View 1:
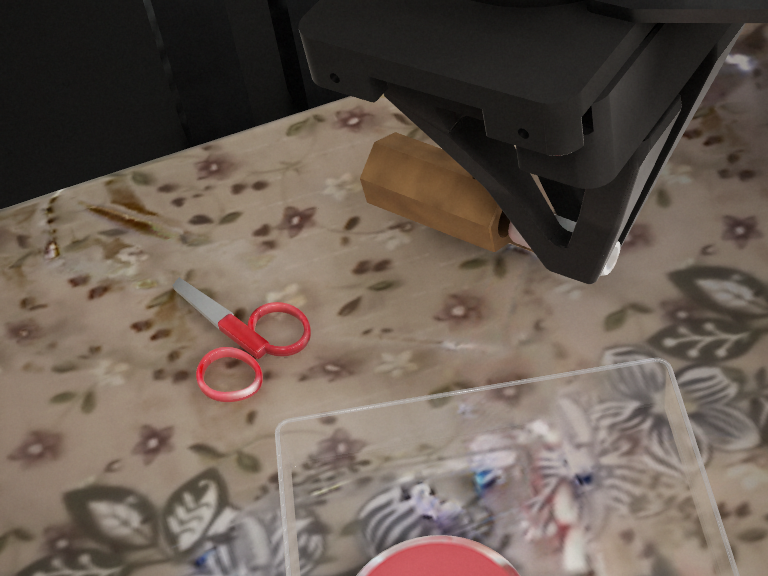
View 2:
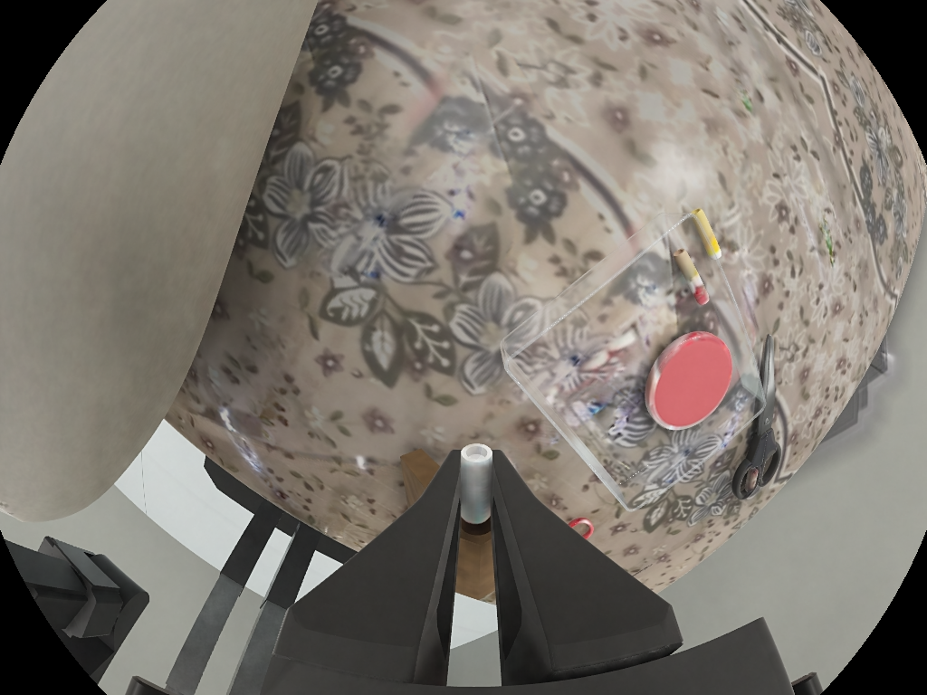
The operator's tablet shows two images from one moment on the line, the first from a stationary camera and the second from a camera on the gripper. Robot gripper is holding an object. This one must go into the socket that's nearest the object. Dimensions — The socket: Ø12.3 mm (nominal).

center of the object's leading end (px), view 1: (517, 221)
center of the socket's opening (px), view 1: (509, 215)
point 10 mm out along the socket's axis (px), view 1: (542, 228)
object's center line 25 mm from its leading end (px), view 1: (600, 254)
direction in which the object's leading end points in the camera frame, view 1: [-0.83, -0.36, 0.44]
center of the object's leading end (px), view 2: (475, 514)
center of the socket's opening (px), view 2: (477, 521)
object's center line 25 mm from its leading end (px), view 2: (476, 460)
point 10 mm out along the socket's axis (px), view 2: (477, 502)
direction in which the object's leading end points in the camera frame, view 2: [0.01, 0.94, 0.35]
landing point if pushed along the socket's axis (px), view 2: (475, 517)
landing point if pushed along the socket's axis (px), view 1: (511, 219)
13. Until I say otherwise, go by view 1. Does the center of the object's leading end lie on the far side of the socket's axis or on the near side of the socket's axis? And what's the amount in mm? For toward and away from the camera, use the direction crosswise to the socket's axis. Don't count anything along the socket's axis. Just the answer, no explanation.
far side, 2 mm
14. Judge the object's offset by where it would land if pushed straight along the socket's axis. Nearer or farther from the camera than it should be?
farther
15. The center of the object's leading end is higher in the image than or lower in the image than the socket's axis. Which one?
lower
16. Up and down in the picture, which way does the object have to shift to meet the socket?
Up
